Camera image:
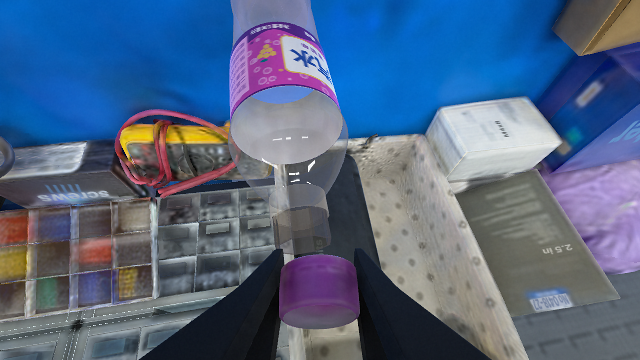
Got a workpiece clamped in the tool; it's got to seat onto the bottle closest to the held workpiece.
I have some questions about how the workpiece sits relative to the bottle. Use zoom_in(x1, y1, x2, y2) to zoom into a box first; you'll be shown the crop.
zoom_in(260, 210, 410, 360)
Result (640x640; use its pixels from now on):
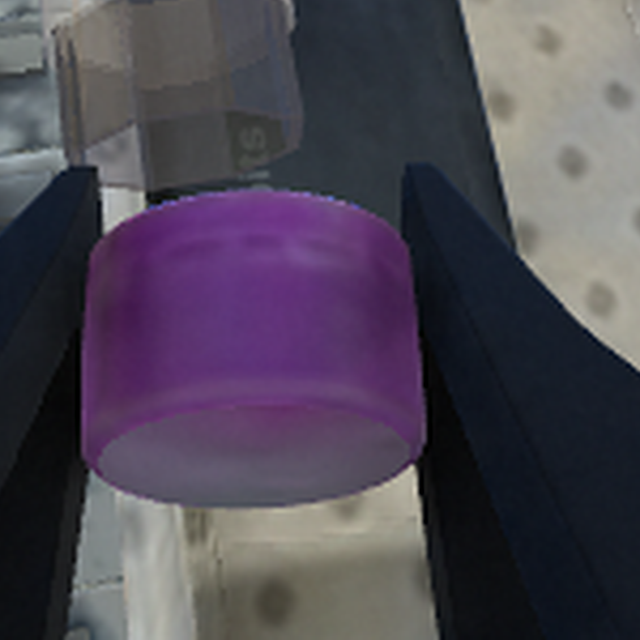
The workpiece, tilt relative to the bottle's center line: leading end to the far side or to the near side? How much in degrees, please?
13° to the far side
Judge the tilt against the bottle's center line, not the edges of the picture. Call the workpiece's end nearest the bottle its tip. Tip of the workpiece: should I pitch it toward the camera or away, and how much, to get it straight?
Toward, 13°
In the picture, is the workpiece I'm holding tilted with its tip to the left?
No
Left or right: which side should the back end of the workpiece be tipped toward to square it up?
Right
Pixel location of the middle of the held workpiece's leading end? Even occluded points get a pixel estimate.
[249, 267]
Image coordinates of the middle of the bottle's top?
[186, 151]
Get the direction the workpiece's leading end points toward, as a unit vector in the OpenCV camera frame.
[-0.03, -0.72, 0.69]
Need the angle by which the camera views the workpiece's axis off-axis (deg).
65
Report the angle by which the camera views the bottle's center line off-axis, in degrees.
72
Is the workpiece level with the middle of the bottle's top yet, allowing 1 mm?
no
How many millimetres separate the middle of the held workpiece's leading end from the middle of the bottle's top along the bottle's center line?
11.9 mm
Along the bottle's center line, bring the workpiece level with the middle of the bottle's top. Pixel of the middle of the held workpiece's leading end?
[229, 145]
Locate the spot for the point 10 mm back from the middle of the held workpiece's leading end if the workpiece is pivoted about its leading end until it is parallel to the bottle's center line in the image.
[267, 381]
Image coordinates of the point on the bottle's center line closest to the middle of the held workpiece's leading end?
[203, 274]
